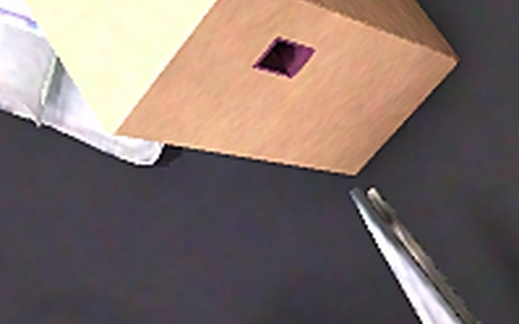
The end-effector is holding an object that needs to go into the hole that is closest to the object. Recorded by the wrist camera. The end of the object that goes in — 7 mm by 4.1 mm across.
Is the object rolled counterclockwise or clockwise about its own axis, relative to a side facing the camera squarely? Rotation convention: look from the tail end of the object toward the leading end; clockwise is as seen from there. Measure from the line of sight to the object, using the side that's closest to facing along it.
counterclockwise

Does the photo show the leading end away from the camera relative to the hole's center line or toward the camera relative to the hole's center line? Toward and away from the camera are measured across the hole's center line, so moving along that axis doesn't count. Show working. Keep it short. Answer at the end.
Leading end at (363, 189), hole at (285, 58)
Gap along the axis ≈ 32.3 mm
Pushed straight in, it lands at (270, 57)
Its miss has a component of 9.4 px toward the camera
Scale that way ≈ 3.32 px/mm
Offset = 9.4 / 3.32 = 2.8 mm
So: toward

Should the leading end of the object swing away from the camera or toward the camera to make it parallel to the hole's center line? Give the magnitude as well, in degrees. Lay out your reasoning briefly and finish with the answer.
Leading end at (363, 189)
20 mm back along its center line: (425, 283)
If it were straight, that would be at (424, 277)
The difference has a component of 7.2 px away from the camera
At about 2.08 px/mm, that's 7.2 / 2.08 = 3.5 mm
Its tail end leans asin(3.5 / 20) = 10° that way, so its leading end points toward the camera
So: away, 10°

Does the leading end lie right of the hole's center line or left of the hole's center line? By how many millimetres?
left, 2.1 mm
